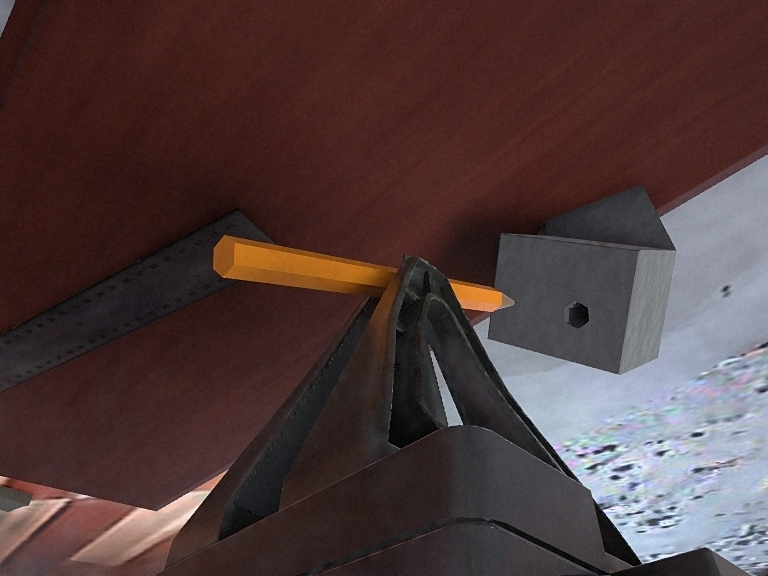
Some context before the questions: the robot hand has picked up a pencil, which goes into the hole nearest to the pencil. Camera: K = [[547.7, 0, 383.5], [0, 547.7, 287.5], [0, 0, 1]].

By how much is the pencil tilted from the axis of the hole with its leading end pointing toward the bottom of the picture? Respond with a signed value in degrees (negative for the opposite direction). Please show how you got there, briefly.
Leading end at (518, 303)
50 mm back along its center line: (428, 289)
If it were straight, that would be at (424, 316)
The difference has a component of 26.1 px toward the top of the picture
At about 3.75 px/mm, that's 26.1 / 3.75 = 7.0 mm
Its rear end leans asin(7.0 / 50) = 8° that way, so its leading end points toward the bottom of the picture
Final answer: 8
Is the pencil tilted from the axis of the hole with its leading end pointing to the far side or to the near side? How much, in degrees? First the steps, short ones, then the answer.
Leading end at (518, 303)
50 mm back along its center line: (428, 289)
If it were straight, that would be at (424, 316)
The difference has a component of 7.1 px to the near side
At about 2.95 px/mm, that's 7.1 / 2.95 = 2.4 mm
Its rear end leans asin(2.4 / 50) = 3° that way, so its leading end points to the far side
Final answer: Far side, 3 degrees
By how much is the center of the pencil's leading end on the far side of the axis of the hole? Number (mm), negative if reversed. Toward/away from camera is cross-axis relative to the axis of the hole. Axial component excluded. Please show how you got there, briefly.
Leading end at (518, 303), hole at (576, 315)
Gap along the axis ≈ 28.7 mm
Pushed straight in, it lands at (556, 298)
Its miss has a component of 16.4 px to the far side
Scale that way ≈ 2.59 px/mm
Offset = 16.4 / 2.59 = 6.3 mm
Final answer: 6.3
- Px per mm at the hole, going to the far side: 2.7
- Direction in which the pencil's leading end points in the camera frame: [0.66, 0.10, 0.75]
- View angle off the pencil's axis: 28 degrees
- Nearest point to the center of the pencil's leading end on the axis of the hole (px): (539, 322)
